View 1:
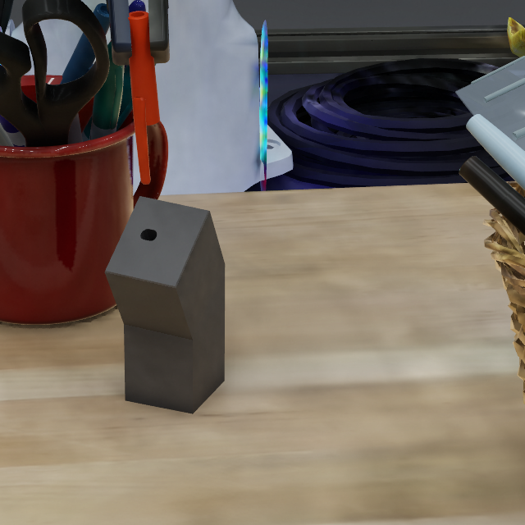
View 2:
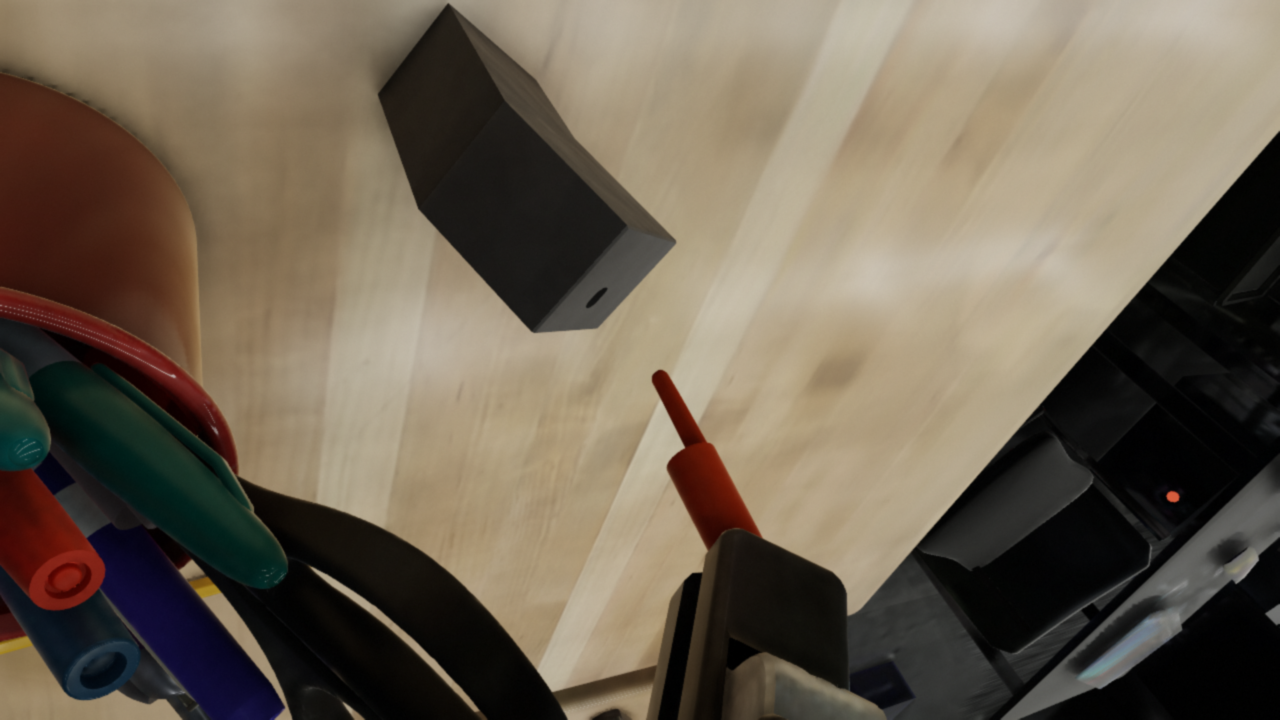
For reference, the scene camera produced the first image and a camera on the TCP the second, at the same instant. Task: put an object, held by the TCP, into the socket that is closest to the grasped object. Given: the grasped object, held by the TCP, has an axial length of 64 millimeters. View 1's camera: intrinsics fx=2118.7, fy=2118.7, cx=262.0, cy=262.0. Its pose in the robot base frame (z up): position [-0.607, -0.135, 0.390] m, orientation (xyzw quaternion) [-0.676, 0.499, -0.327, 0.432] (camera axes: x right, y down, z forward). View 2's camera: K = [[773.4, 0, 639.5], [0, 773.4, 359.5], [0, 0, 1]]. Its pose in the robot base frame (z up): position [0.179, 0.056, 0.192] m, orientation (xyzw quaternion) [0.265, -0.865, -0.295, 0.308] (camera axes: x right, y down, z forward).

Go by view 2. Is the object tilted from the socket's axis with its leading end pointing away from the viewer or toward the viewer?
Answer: away
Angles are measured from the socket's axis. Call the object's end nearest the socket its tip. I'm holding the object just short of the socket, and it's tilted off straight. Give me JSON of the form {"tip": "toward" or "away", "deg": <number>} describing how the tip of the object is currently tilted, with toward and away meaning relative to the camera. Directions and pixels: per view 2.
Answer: {"tip": "away", "deg": 27}
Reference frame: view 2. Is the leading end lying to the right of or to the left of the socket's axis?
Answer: left
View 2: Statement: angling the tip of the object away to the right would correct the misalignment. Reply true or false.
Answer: false
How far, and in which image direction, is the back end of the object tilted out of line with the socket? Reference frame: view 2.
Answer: 13° to the left
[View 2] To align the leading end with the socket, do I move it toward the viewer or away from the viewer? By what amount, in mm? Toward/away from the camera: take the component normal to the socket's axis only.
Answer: away, 7 mm
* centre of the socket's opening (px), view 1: (148, 234)
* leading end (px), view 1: (146, 184)
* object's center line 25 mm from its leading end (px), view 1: (140, 120)
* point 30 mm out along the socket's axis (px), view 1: (133, 187)
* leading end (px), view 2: (657, 372)
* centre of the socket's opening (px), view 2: (596, 297)
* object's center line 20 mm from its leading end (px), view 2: (699, 451)
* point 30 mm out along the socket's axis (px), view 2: (692, 398)
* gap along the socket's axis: 22 mm
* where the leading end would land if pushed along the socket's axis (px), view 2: (584, 296)
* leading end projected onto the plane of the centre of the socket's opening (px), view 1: (157, 218)
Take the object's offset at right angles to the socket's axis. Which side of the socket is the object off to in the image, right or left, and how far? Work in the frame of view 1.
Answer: Right, 5 mm
